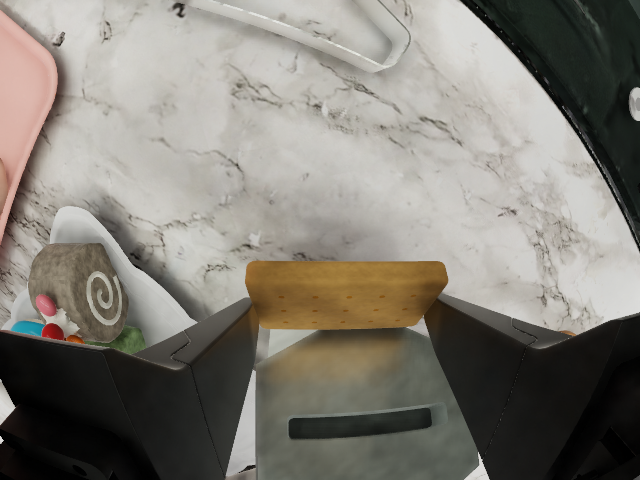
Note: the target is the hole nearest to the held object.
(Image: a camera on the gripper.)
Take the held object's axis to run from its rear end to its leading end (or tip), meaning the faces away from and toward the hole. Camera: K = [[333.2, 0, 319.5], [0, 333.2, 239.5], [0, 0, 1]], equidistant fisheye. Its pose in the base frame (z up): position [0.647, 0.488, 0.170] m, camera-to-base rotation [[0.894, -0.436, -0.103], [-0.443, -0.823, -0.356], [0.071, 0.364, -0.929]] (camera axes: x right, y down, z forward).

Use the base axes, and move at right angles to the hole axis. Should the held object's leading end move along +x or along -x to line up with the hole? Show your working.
Move right ≈ 11.4 mm, along [0.87, -0.49, 0.04]
Move toward the bottom of the picture ≈ 37.0 mm, along [-0.30, -0.47, 0.83]
x: 11.4 × 0.87 + 37.0 × -0.3 = -1.2 mm
So: -x

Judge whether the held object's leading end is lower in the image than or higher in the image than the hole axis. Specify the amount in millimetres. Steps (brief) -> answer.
Leading end at [339, 321], hole at [371, 423]
Gap along the axis ≈ 8.0 mm
Pushed straight in, it lands at [337, 328]
Its miss has a component of 96.0 px toward the top of the picture
Scale that way ≈ 2.59 px/mm
Offset = 96.0 / 2.59 = 37.1 mm
So: 37.1 mm higher

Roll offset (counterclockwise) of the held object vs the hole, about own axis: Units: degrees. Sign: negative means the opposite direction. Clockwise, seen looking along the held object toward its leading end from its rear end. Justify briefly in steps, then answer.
Across its leading end, its midline runs from [262, 320] to [413, 318]
Matched to the hole, that would run from [262, 321] to [413, 317]
So it's rolled about 1° clockwise
So: -1

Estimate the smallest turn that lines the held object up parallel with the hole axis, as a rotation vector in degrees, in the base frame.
[1, 0, 0]

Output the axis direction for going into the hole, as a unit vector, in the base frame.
[-0.39, -0.73, -0.56]

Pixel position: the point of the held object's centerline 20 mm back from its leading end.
[347, 297]

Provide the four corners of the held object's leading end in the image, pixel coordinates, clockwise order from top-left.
[262, 311], [411, 309], [414, 327], [261, 330]

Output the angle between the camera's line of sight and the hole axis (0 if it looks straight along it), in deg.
12

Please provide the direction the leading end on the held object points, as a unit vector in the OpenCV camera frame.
[-0.06, 0.58, 0.81]

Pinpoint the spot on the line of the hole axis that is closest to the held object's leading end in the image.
[376, 421]
